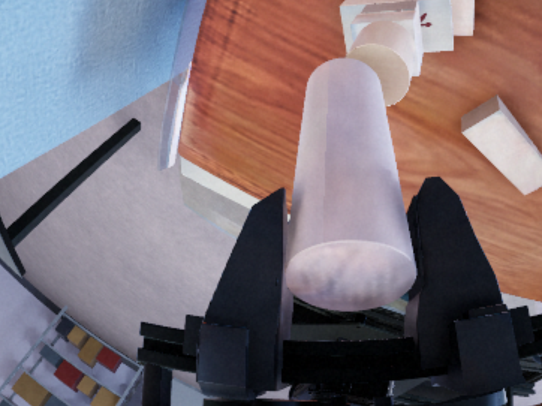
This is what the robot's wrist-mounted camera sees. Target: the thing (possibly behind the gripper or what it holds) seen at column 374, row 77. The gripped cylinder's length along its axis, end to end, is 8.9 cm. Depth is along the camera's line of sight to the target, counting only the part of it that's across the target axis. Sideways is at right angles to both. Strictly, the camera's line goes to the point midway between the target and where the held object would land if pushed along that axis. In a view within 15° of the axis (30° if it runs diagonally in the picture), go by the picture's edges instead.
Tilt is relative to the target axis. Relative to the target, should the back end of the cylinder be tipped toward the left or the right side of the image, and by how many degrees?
Toward the left side, 14 degrees
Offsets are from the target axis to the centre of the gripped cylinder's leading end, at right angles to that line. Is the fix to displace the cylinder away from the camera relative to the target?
No
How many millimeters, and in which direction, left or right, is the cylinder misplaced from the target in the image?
9.1 mm, left
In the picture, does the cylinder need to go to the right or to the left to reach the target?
It needs to go to the right.
